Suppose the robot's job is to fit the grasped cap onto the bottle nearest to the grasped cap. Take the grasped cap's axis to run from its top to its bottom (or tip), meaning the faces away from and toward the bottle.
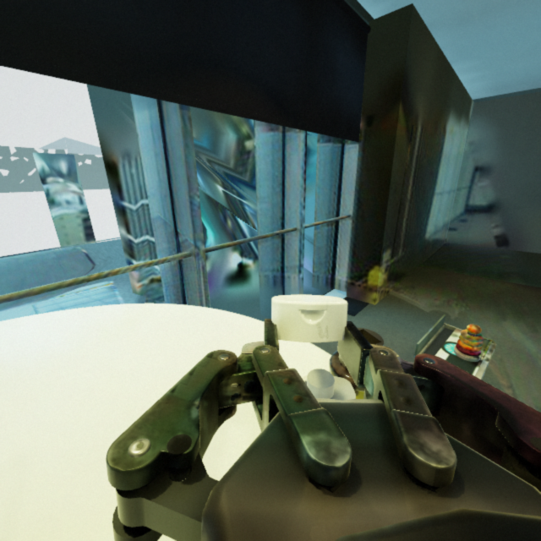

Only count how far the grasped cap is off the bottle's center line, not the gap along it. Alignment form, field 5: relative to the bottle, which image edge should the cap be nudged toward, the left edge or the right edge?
Right edge

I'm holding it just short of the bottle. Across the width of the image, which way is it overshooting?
To the left.

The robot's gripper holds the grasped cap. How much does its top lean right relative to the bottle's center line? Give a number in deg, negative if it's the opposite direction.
+0.3

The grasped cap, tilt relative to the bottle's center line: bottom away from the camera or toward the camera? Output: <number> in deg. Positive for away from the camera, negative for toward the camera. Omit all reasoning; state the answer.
-15.8

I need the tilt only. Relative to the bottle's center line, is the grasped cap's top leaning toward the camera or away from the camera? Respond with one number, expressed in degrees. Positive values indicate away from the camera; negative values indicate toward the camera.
+15.8

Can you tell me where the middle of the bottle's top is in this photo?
[320, 377]

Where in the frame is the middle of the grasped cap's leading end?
[307, 334]

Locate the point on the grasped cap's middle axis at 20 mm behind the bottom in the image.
[308, 303]

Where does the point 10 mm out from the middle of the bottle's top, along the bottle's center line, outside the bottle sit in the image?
[321, 365]

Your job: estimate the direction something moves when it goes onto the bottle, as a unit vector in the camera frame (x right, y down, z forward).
[0.03, 0.95, 0.32]

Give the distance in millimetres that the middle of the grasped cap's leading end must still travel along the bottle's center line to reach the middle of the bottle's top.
32.4 mm

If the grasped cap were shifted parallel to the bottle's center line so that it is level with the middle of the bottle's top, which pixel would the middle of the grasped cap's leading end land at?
[307, 376]

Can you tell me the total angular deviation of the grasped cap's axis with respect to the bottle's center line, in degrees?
15.8 deg
